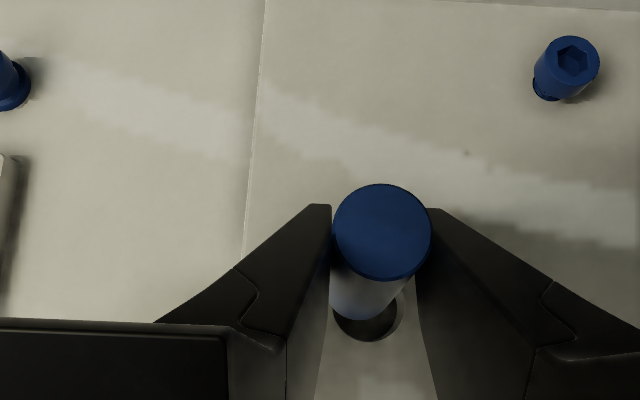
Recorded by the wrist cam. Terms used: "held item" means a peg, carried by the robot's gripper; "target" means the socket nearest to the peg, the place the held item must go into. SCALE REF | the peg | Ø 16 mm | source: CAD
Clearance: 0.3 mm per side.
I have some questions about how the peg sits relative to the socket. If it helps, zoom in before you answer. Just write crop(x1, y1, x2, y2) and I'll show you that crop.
crop(270, 200, 440, 370)
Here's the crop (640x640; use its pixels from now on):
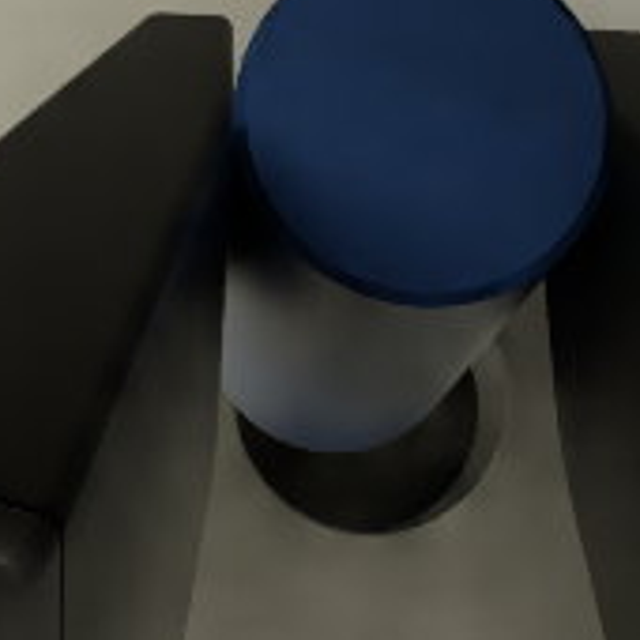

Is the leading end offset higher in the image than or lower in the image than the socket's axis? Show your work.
Leading end at (332, 323), socket at (370, 393)
Gap along the axis ≈ 1.3 mm
Pushed straight in, it lands at (331, 325)
Its miss has a component of 68.5 px toward the top of the picture
Scale that way ≈ 16.15 px/mm
Offset = 68.5 / 16.15 = 4.2 mm
=> Higher

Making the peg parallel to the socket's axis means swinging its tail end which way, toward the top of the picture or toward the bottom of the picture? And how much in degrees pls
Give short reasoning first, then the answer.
Leading end at (332, 323)
30 mm back along its center line: (380, 216)
If it were straight, that would be at (369, 267)
The difference has a component of 52.1 px toward the top of the picture
At about 20.14 px/mm, that's 52.1 / 20.14 = 2.6 mm
Its tail end leans asin(2.6 / 30) = 5° that way, so its leading end points toward the bottom of the picture
=> 5 degrees down

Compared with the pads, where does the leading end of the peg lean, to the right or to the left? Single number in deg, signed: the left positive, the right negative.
1

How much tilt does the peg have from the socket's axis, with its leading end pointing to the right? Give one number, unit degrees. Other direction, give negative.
-1
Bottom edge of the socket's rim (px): (372, 533)
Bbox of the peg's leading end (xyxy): [204, 198, 461, 453]
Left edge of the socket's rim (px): (234, 393)
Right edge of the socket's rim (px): (506, 393)
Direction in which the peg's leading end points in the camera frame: [-0.02, 0.31, 0.95]
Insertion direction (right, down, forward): [0.00, 0.23, 0.97]
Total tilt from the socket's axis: 5 degrees
